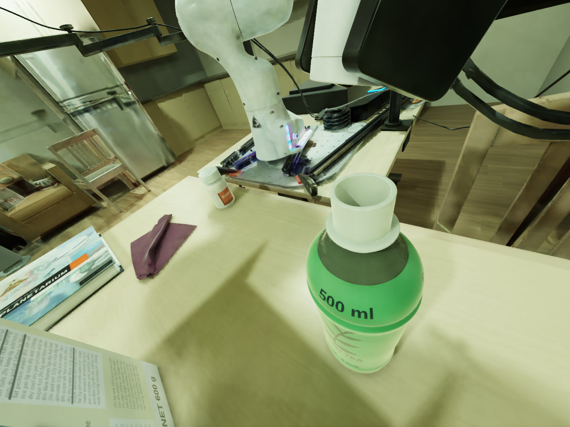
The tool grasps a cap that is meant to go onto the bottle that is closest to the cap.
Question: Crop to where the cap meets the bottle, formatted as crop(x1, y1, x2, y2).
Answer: crop(260, 0, 500, 240)
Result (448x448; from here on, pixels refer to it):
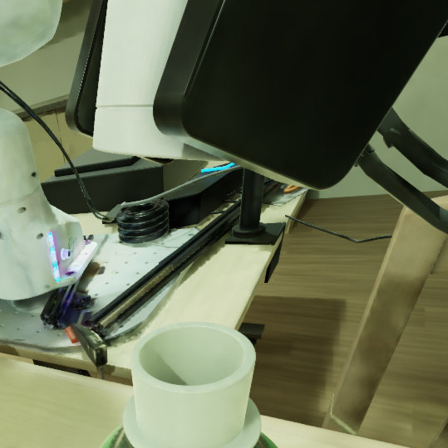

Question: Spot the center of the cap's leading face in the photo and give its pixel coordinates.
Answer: (196, 152)

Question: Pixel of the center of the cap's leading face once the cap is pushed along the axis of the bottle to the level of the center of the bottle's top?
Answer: (189, 353)

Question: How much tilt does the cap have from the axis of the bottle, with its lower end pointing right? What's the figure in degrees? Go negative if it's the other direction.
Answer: -13

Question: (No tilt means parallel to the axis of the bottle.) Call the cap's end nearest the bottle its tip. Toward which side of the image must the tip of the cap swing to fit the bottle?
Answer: Right

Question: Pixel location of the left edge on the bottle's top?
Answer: (130, 353)

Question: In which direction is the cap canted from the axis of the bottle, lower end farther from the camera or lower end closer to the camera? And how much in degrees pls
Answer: closer, 8°

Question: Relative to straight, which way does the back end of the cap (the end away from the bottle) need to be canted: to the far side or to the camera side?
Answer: Camera side

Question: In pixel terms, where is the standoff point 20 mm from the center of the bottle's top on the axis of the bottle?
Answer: (192, 263)

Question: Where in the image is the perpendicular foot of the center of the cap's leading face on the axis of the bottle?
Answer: (195, 151)

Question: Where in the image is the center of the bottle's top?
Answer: (189, 352)

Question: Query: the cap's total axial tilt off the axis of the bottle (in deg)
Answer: 16°
